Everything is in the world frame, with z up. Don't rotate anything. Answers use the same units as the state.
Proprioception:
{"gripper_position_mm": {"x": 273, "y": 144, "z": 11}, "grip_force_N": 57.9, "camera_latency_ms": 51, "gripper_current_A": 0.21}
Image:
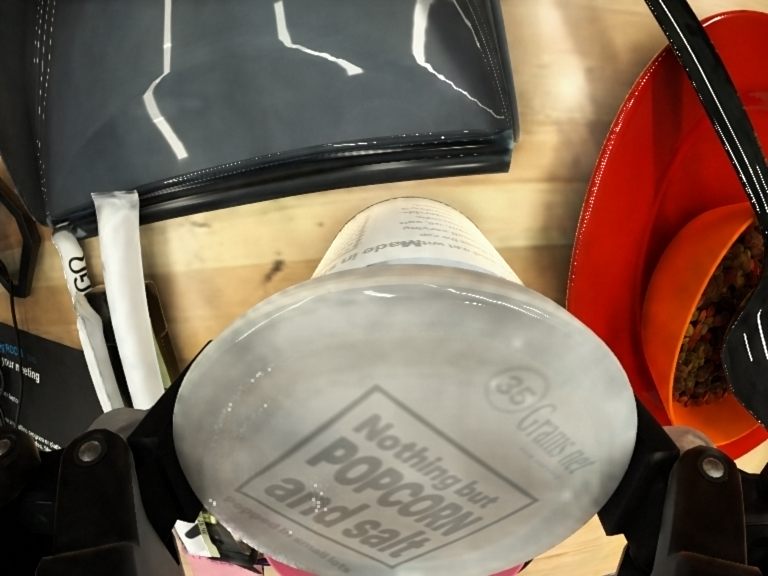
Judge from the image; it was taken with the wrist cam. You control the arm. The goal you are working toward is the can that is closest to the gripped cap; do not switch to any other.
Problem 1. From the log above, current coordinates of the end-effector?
{"x": 273, "y": 144, "z": 11}
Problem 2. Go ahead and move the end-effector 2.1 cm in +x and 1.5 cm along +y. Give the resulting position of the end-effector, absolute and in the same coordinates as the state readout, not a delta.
{"x": 294, "y": 159, "z": 11}
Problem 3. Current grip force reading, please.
57.9 N
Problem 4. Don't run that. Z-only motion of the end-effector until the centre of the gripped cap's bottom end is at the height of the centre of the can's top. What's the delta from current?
{"x": 0, "y": 0, "z": -26}
